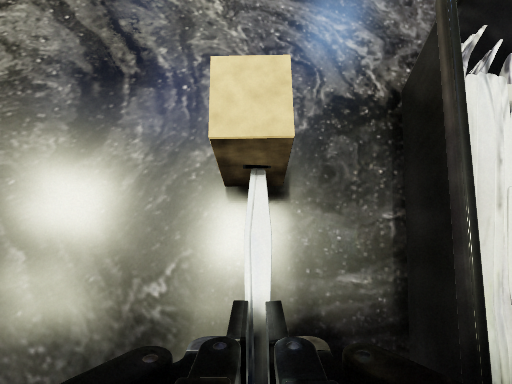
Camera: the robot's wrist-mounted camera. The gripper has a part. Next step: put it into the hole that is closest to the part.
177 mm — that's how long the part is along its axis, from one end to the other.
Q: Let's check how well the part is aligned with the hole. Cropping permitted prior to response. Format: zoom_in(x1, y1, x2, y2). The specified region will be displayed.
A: zoom_in(200, 150, 310, 260)
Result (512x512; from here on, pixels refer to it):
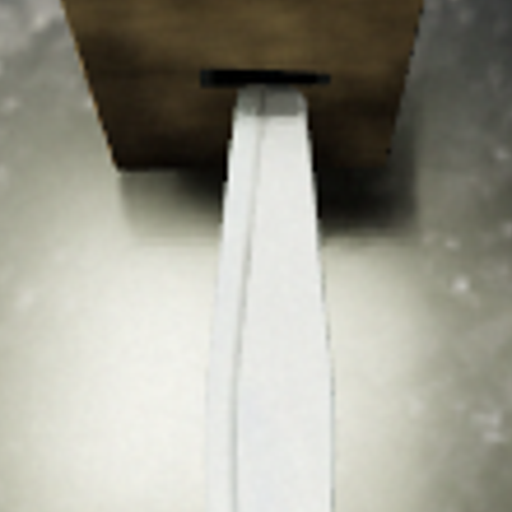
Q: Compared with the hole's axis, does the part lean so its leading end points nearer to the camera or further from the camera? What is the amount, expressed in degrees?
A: Further, 9 deg
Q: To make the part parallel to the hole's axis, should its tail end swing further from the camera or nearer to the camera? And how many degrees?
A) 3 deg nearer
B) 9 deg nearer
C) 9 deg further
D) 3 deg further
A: C
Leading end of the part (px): [271, 87]
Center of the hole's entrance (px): [265, 77]
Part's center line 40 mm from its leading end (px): [267, 446]
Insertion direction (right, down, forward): [-0.02, -0.96, 0.29]
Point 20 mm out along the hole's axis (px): [268, 256]
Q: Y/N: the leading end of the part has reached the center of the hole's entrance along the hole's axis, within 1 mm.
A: Yes
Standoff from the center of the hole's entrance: 0.8 mm
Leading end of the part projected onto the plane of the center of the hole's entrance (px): [270, 79]
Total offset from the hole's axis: 1.0 mm
